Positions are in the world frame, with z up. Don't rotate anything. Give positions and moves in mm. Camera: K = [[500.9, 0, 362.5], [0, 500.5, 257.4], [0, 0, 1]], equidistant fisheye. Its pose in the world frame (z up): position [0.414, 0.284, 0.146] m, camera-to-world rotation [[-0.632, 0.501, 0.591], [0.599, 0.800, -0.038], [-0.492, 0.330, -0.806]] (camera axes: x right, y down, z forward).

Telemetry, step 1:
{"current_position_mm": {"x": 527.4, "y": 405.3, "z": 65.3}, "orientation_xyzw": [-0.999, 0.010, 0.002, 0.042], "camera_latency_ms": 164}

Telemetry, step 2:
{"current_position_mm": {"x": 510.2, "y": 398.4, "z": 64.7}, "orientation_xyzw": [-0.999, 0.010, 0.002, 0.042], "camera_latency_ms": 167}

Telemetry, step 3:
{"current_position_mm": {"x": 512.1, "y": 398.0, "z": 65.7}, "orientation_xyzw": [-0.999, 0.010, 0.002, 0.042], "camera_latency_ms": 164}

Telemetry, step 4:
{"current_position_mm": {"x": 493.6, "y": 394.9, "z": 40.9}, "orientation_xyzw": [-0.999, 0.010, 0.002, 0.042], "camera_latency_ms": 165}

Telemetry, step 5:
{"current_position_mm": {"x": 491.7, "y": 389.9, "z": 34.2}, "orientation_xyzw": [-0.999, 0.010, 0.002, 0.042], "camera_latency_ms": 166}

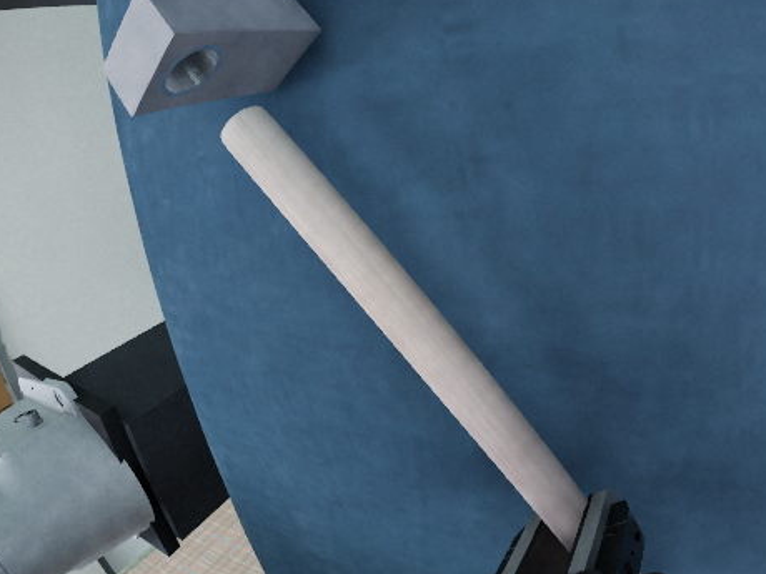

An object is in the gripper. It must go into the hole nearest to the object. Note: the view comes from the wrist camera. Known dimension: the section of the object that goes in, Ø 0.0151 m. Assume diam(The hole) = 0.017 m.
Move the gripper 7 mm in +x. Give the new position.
{"x": 498.7, "y": 389.9, "z": 34.2}

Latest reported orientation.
[-0.999, 0.010, 0.002, 0.042]

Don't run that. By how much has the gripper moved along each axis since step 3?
{"x": -20.4, "y": -8.1, "z": -31.5}
